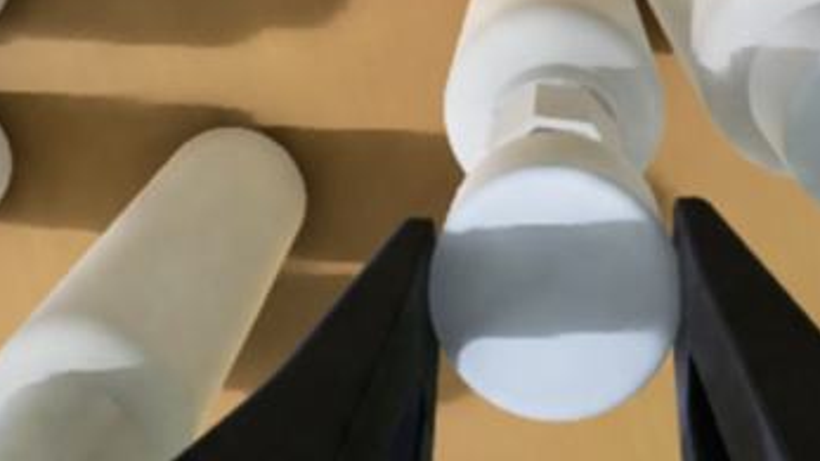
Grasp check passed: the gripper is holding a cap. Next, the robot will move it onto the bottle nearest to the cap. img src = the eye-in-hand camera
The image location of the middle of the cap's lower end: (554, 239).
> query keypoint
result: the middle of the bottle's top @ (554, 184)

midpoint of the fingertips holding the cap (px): (553, 252)
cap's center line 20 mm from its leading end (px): (554, 287)
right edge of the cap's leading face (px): (663, 239)
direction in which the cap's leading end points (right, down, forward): [0.07, 0.03, 1.00]
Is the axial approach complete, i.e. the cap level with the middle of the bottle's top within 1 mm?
no
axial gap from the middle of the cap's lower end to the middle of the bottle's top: 22.8 mm
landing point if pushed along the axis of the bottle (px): (553, 163)
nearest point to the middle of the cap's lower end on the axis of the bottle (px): (556, 263)
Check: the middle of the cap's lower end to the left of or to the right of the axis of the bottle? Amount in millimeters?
left, 0.1 mm
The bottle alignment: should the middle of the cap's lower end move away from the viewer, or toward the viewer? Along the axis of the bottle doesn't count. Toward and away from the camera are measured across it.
away
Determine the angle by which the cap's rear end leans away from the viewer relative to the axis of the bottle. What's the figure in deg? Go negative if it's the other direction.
-13.1
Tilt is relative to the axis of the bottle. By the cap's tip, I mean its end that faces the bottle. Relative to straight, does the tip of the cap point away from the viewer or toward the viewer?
away
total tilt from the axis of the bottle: 13.1°
